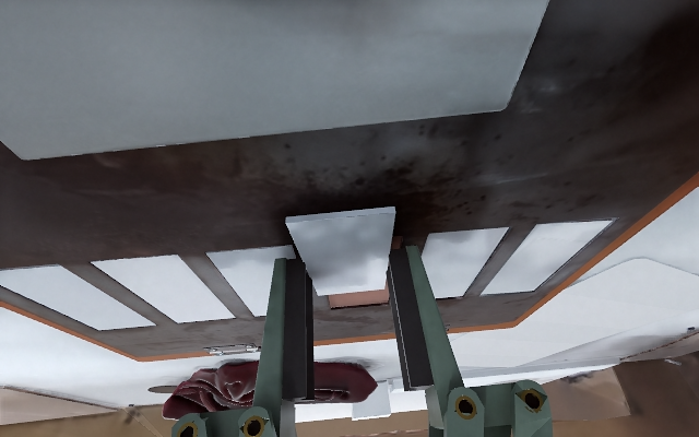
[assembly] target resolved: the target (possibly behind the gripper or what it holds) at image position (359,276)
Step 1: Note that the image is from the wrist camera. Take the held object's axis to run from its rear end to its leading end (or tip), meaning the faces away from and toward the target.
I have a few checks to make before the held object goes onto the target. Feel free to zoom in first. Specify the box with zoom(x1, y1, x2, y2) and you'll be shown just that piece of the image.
zoom(150, 30, 490, 370)
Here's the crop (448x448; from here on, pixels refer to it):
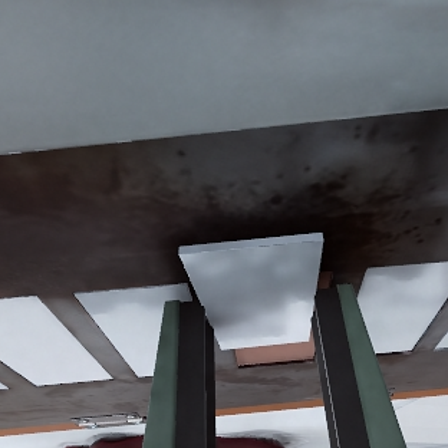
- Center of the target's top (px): (276, 324)
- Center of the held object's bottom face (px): (259, 302)
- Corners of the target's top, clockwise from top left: (219, 274), (333, 265), (314, 357), (237, 364)
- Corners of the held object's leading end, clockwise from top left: (179, 246), (322, 232), (308, 335), (221, 344)
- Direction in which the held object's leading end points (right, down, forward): [-0.09, -0.85, 0.52]
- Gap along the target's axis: 5.8 mm
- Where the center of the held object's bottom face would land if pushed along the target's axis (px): (258, 286)

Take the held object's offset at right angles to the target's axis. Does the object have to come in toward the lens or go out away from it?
out

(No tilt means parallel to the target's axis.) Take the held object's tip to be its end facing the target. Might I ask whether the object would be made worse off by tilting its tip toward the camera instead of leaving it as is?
Yes

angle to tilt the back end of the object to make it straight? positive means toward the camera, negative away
+5°

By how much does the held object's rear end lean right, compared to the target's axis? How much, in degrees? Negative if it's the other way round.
0

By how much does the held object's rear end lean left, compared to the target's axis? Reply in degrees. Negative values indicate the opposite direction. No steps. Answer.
0

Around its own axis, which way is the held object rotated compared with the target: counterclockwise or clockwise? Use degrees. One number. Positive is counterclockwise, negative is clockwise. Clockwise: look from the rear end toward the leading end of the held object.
2

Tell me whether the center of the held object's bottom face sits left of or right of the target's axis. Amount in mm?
5.1 mm left

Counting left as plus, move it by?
-5.1 mm
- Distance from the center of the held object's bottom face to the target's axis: 29.8 mm
